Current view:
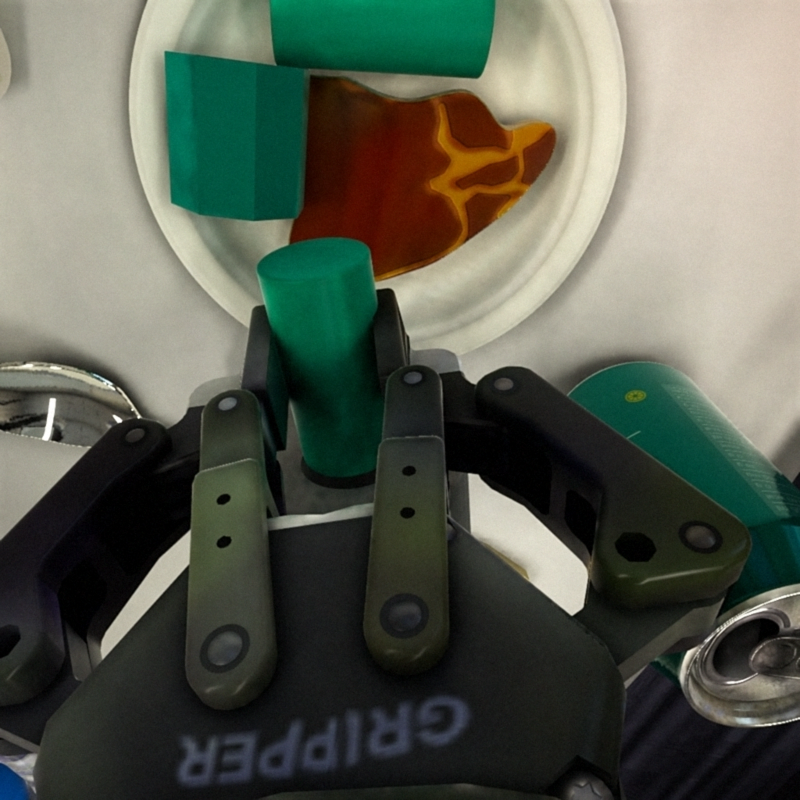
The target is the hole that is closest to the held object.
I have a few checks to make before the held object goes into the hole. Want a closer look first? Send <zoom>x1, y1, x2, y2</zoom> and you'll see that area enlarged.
<zoom>190, 180, 590, 580</zoom>
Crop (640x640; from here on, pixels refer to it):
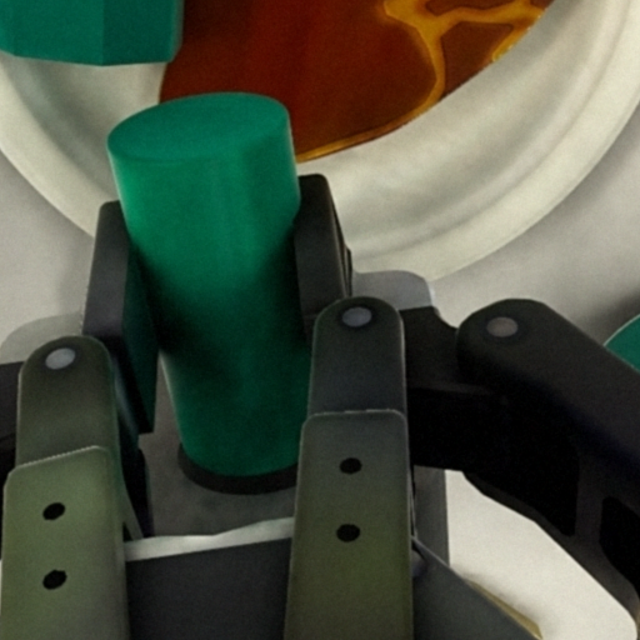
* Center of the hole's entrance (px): (261, 443)
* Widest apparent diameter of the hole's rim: 169 px
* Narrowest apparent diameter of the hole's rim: 94 px
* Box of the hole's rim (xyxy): [177, 398, 344, 495]
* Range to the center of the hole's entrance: 18.9 cm
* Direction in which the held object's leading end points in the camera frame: [0.11, 0.82, 0.55]
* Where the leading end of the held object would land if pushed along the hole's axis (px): (259, 442)

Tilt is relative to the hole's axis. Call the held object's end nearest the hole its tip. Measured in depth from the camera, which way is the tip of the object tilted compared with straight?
Away from the camera

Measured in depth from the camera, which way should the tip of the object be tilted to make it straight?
Toward the camera

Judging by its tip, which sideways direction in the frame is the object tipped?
Right

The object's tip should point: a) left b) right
a
